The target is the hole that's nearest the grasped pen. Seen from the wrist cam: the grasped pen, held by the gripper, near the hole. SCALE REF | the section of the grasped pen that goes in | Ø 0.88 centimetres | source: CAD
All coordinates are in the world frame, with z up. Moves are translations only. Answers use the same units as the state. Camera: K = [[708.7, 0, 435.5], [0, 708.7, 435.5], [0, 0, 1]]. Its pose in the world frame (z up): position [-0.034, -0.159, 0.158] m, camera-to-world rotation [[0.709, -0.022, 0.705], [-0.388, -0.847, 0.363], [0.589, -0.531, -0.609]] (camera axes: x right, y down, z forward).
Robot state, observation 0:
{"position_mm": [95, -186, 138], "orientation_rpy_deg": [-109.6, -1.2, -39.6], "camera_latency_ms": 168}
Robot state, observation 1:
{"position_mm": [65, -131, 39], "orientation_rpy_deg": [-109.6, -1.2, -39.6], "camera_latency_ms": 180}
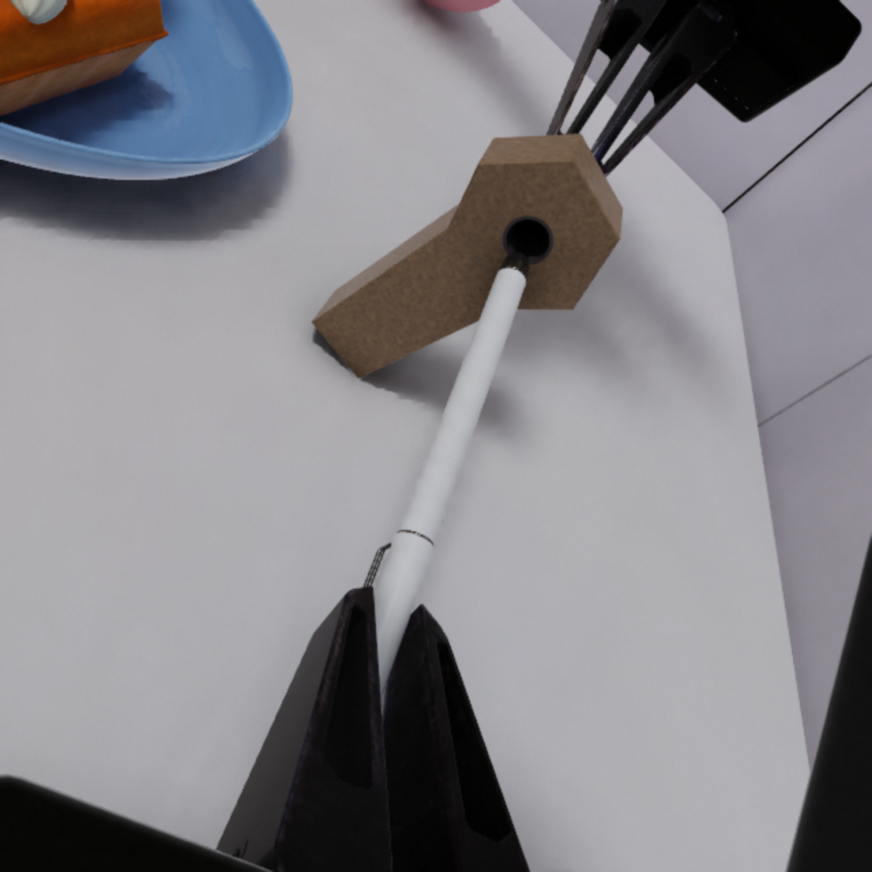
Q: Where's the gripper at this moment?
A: [65, -131, 39]
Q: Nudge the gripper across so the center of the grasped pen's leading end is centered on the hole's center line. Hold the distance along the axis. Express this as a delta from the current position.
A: [0, 0, 3]
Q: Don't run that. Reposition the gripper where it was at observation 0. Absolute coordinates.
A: [95, -186, 138]
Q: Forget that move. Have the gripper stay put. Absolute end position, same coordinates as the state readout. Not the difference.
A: [65, -131, 39]
